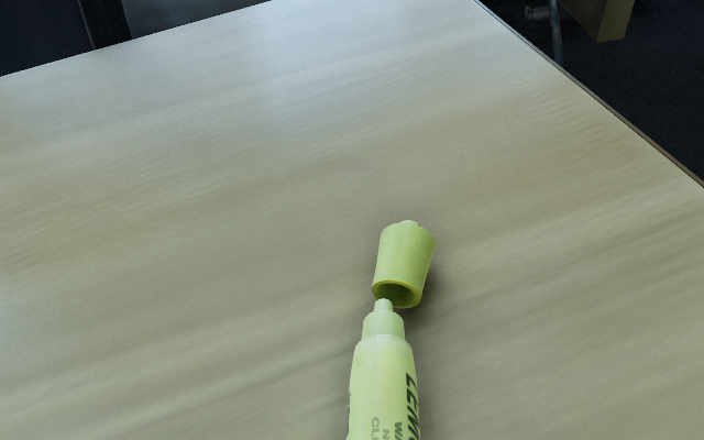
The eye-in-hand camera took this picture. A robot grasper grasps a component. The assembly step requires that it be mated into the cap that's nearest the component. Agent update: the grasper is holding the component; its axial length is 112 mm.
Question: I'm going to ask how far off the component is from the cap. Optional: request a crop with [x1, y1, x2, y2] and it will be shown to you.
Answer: [290, 230, 460, 400]
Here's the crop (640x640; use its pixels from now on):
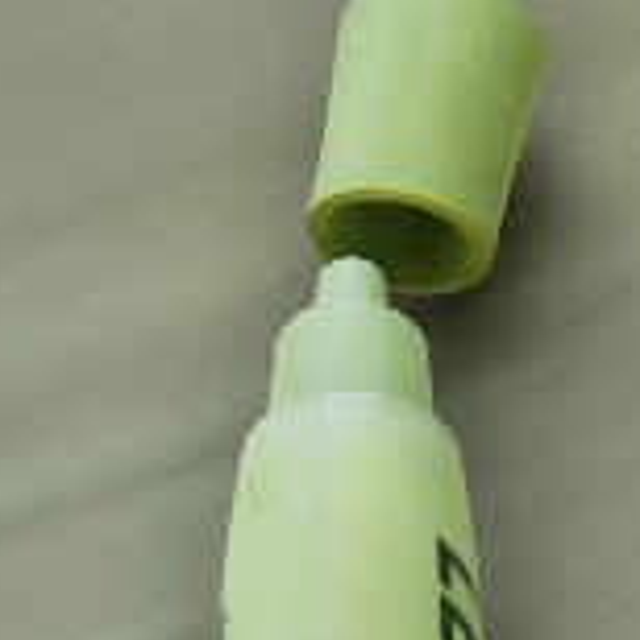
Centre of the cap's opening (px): (397, 244)
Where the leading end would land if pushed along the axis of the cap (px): (361, 220)
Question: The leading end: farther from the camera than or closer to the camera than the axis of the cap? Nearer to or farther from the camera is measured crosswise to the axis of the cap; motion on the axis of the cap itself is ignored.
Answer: Closer
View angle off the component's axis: 49°
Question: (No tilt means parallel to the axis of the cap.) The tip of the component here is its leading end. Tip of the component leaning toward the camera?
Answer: No
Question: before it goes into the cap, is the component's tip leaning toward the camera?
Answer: no
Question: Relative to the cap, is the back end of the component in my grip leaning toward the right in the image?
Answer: Yes
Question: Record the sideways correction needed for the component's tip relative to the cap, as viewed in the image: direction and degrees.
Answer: Right, 10°
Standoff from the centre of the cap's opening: 3.9 mm
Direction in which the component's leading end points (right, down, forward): [0.05, -0.64, 0.76]
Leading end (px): (351, 260)
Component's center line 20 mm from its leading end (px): (351, 467)
